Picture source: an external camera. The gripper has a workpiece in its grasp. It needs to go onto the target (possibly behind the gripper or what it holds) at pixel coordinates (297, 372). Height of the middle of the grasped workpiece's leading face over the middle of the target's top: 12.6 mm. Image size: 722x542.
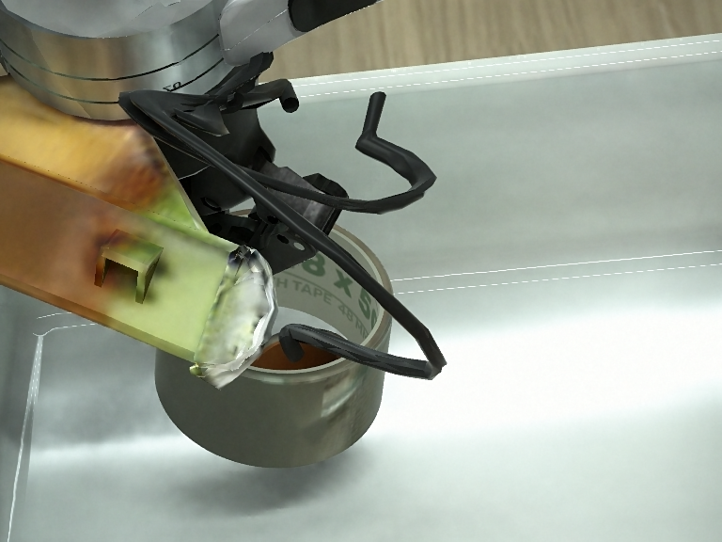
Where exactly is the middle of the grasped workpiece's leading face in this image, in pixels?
[268, 379]

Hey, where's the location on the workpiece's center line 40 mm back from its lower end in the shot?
[275, 306]

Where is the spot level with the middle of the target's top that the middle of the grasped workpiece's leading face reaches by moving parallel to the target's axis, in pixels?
[274, 402]

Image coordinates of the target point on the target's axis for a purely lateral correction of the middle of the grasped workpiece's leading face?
[292, 350]

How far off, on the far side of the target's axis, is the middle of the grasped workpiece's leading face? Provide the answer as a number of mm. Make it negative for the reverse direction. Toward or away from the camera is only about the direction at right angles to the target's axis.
-12.1

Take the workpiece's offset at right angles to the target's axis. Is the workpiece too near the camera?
Yes

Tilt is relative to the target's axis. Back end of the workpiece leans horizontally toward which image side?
Right

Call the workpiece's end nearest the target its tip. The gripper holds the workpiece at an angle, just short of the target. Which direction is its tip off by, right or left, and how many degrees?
Left, 13 degrees

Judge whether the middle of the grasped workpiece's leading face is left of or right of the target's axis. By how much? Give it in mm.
Left, 11.2 mm
